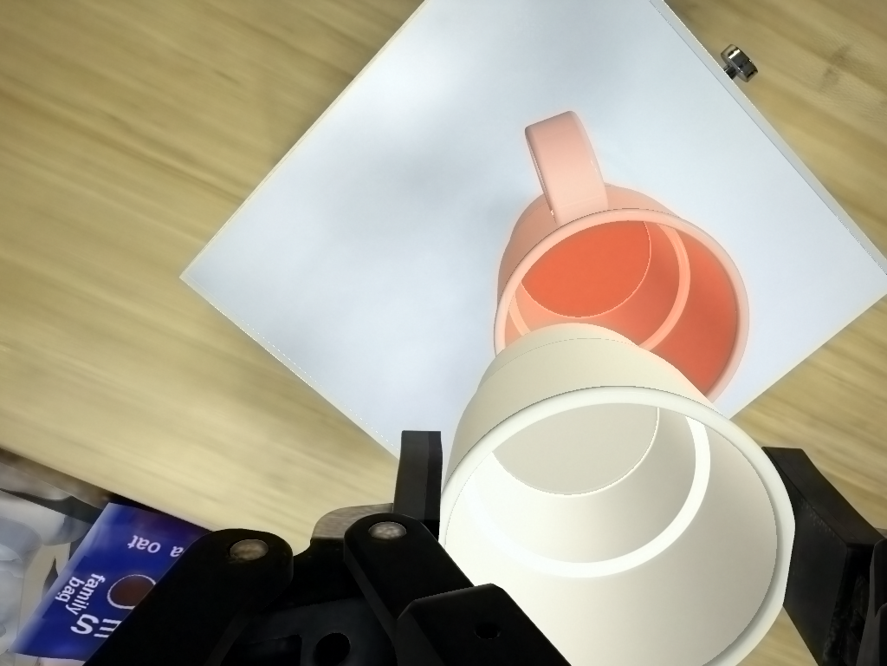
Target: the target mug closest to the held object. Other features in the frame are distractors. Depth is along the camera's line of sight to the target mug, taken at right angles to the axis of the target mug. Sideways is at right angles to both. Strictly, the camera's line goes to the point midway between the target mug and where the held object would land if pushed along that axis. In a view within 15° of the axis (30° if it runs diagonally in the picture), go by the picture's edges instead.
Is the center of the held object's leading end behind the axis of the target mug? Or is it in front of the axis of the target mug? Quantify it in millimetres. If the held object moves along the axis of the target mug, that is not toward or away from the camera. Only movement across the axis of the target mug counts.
11 mm behind

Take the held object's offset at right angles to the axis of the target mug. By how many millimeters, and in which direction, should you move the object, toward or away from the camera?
11 mm toward the camera
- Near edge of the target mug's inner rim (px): (584, 229)
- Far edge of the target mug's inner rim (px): (655, 430)
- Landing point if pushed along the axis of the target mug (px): (565, 399)
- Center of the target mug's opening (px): (621, 334)
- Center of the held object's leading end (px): (569, 413)
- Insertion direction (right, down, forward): [0.00, -0.39, 0.92]
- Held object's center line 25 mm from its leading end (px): (581, 457)
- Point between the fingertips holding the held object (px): (590, 476)
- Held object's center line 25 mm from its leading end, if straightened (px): (584, 467)

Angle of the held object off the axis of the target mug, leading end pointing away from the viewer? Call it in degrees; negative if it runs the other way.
6
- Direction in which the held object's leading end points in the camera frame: [0.03, -0.29, 0.96]

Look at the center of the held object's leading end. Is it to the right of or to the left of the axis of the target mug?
Left

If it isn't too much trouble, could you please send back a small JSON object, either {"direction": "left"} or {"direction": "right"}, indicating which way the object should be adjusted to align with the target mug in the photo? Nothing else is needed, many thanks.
{"direction": "right"}
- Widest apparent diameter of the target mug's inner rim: 238 px
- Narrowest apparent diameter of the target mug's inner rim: 211 px
